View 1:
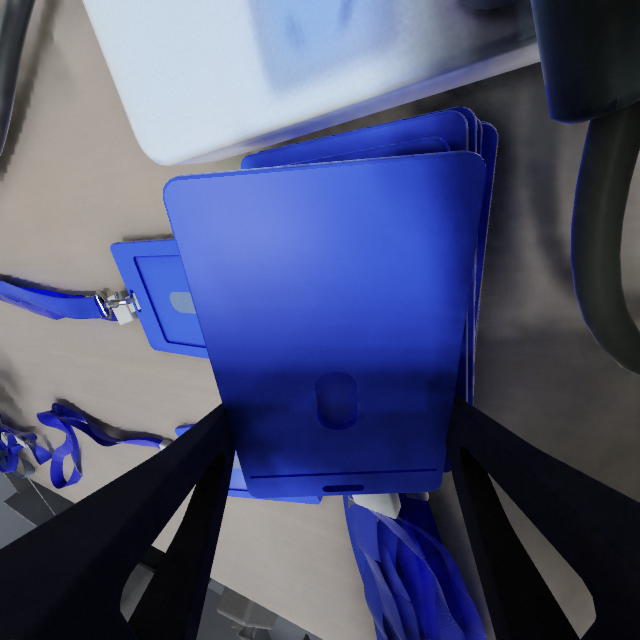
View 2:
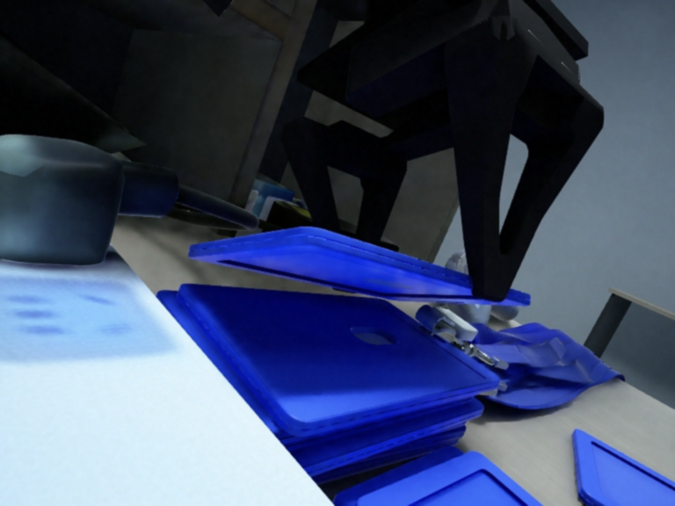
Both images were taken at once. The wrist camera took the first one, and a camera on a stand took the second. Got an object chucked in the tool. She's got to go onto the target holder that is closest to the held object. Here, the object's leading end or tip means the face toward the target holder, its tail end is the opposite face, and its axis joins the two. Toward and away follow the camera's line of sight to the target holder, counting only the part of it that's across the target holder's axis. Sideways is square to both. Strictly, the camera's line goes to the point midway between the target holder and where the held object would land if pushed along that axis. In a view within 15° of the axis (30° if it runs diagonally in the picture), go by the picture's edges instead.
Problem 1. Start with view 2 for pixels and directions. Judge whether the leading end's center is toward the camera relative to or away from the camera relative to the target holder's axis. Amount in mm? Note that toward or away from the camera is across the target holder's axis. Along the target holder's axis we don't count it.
3.3 mm away
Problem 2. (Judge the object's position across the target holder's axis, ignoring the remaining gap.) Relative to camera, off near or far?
Far
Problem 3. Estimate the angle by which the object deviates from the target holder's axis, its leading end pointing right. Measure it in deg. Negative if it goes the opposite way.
17
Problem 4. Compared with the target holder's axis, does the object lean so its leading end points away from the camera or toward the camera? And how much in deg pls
20° toward
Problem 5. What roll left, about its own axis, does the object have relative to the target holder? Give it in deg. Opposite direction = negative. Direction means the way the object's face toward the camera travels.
7
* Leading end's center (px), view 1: [334, 366]
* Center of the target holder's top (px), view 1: [344, 334]
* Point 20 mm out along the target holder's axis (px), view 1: [317, 365]
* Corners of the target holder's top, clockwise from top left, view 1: [222, 175], [448, 131], [455, 477], [291, 435]
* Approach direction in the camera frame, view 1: [0.45, -0.44, 0.78]
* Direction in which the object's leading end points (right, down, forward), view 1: [0.01, -0.50, 0.87]
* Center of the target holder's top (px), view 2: [358, 335]
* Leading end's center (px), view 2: [369, 283]
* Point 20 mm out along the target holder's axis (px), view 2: [379, 286]
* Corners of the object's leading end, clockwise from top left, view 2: [183, 257], [307, 243], [534, 306], [396, 301]
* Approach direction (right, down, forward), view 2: [-0.37, 0.91, 0.20]
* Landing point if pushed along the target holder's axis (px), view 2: [350, 328]
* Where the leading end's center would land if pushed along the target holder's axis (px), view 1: [357, 336]
